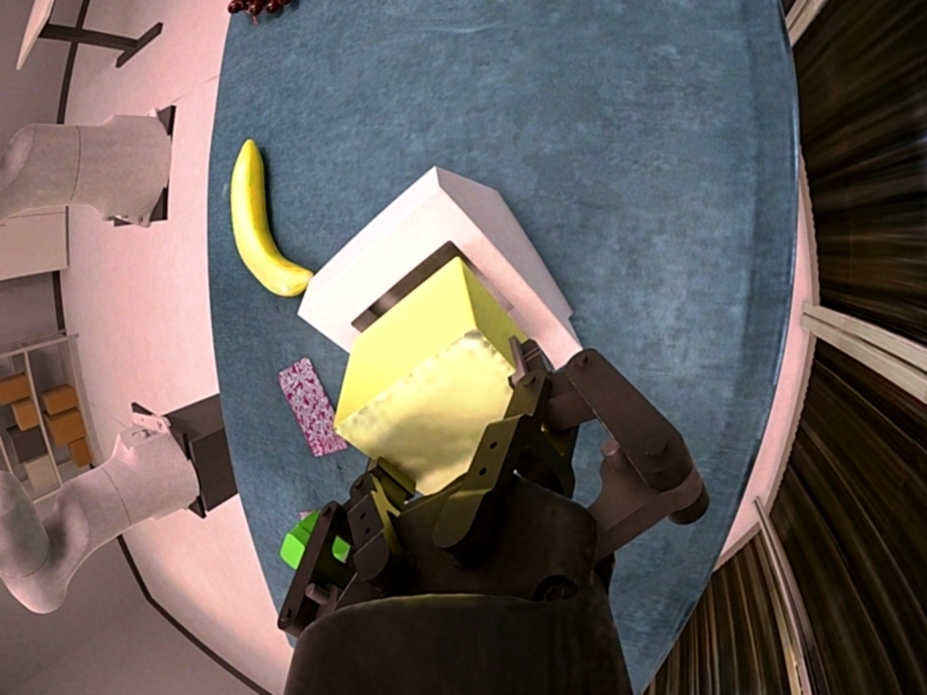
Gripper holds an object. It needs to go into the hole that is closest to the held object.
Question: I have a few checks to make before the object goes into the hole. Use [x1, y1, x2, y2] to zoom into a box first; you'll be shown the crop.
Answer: [250, 110, 650, 510]
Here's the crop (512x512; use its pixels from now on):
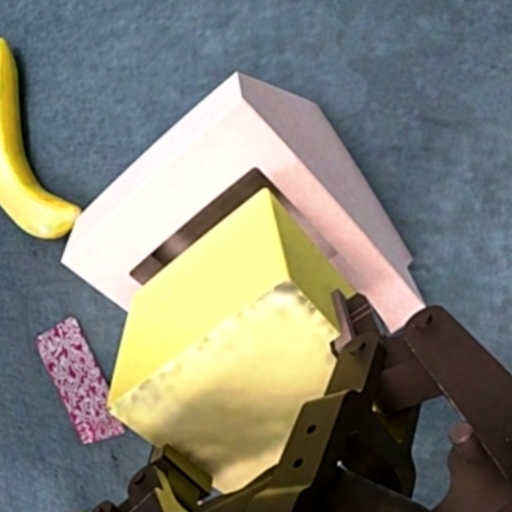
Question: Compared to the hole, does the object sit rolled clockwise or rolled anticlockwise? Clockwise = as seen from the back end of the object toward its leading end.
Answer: Clockwise
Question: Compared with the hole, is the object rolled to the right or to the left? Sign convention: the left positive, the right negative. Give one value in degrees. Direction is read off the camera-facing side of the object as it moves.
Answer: -2
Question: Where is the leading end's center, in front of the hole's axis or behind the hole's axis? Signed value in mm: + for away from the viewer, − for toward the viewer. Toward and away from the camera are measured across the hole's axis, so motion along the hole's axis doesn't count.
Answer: +3.4
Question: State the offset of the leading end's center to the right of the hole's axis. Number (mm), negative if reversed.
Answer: +1.2
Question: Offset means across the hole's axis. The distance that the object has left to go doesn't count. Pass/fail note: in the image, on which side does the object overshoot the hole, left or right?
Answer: Right
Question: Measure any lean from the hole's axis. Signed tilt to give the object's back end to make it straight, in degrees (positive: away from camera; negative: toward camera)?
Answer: +8°
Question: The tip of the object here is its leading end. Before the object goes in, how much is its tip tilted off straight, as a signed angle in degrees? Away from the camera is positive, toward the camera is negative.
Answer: +8°
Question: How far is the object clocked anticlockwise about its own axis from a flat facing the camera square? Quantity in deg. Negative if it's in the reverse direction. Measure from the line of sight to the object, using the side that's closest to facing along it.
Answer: +34
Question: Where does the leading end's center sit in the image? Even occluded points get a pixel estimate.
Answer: (251, 300)
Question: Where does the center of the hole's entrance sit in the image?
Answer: (246, 274)
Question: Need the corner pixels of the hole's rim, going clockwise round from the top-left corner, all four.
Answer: (126, 273), (255, 164), (361, 277), (239, 359)
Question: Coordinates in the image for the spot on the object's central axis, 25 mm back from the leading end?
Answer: (255, 335)
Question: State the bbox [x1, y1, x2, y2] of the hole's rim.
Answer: [126, 164, 361, 359]
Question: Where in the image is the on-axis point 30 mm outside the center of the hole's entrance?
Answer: (251, 320)
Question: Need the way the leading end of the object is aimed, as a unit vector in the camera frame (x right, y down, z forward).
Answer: [-0.09, -0.52, 0.85]
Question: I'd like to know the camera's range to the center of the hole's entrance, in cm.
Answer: 23.1 cm
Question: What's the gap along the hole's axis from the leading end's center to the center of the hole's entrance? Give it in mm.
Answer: 13.7 mm
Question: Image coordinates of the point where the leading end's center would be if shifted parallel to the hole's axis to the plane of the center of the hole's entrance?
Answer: (249, 280)
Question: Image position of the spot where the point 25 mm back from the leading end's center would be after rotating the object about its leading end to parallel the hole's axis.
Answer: (256, 342)
